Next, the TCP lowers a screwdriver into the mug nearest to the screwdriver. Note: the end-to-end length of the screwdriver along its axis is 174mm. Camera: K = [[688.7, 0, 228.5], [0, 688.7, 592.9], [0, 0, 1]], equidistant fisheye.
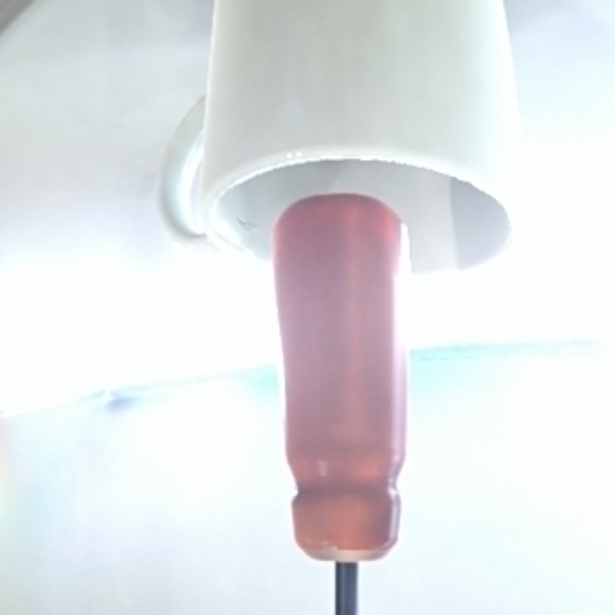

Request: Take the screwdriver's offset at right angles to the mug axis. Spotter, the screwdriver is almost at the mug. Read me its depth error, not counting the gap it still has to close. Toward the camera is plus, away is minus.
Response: +20.1 mm
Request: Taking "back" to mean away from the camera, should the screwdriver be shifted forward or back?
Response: back
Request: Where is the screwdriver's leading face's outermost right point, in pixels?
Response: [398, 215]
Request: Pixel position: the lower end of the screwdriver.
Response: [337, 215]
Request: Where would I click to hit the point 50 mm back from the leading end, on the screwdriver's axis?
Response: [345, 407]
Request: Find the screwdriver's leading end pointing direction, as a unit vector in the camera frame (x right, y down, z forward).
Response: [-0.02, -0.99, -0.12]
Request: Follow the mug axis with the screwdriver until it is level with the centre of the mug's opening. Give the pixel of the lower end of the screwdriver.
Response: [337, 199]
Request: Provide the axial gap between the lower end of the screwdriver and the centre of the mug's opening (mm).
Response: 4.8 mm
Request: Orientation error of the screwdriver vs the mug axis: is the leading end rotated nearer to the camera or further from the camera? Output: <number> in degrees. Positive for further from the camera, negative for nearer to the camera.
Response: -0.7
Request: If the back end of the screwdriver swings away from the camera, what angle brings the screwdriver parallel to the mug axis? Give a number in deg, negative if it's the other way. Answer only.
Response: -0.7
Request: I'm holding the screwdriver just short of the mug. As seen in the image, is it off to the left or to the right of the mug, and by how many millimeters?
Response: To the left, 6.6 mm
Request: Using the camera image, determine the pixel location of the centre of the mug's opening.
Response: [362, 230]
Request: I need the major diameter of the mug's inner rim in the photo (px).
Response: 301 px
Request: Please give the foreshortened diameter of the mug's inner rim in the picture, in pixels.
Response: 119 px
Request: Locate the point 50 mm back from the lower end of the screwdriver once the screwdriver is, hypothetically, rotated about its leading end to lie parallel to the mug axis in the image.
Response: [331, 406]
